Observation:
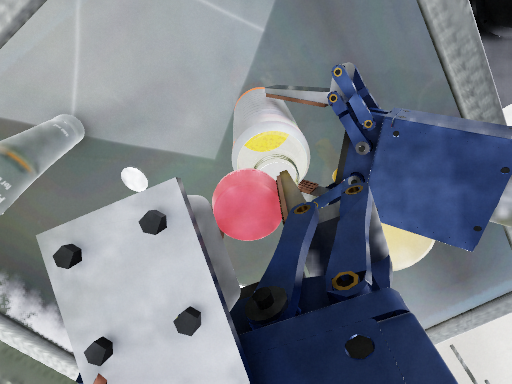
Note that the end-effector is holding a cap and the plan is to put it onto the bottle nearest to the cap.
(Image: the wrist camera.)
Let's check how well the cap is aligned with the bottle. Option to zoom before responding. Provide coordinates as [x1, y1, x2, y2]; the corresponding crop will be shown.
[150, 110, 310, 270]
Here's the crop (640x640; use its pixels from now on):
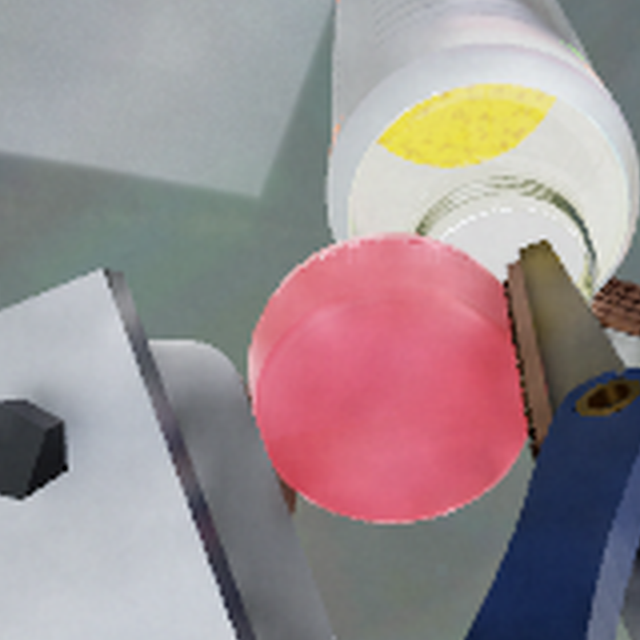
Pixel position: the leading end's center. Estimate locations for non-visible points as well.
(390, 346)
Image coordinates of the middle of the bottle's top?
(505, 288)
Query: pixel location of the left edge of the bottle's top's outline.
(415, 302)
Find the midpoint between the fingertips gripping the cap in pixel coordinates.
(395, 380)
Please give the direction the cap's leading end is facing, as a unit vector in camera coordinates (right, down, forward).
[-0.05, -0.49, 0.87]
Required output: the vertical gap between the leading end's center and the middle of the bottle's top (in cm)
2.6 cm
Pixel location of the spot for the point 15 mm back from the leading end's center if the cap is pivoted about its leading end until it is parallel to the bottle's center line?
(393, 402)
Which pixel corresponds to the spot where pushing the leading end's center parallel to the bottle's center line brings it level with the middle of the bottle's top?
(386, 267)
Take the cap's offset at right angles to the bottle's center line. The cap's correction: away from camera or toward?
Away from the camera.
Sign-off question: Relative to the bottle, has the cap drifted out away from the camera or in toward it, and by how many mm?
In toward the camera, 7 mm
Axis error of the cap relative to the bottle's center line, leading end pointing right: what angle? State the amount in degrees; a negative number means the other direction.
0
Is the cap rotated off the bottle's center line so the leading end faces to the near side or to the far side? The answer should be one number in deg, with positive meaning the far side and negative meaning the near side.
0
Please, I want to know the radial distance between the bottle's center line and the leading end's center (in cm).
2.0 cm
